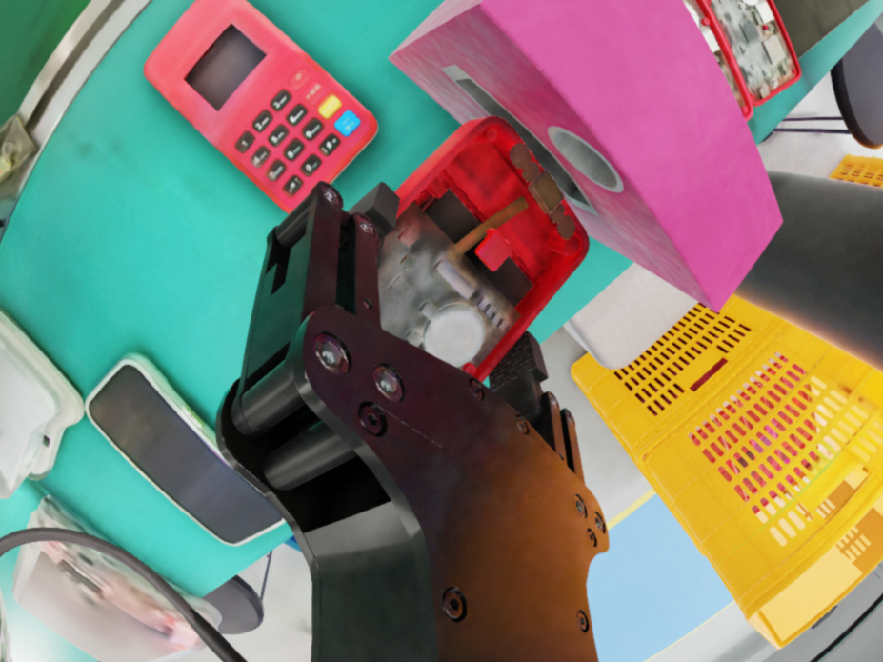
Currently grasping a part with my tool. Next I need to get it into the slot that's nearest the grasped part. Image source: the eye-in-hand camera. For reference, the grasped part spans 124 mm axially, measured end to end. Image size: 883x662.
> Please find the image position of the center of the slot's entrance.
[530, 145]
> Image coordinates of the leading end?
[544, 180]
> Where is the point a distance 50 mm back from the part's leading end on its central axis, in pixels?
[444, 294]
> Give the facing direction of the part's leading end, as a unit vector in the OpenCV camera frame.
[0.64, -0.76, 0.12]
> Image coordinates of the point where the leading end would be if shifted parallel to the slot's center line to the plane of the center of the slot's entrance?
[556, 166]
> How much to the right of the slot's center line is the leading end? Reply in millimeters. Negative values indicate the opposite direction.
11.1
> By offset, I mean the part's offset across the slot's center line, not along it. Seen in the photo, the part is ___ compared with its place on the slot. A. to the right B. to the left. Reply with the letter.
A
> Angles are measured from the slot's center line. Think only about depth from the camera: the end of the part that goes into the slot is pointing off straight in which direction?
Away from the camera
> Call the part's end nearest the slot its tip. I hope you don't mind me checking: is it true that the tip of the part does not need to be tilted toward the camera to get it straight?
No
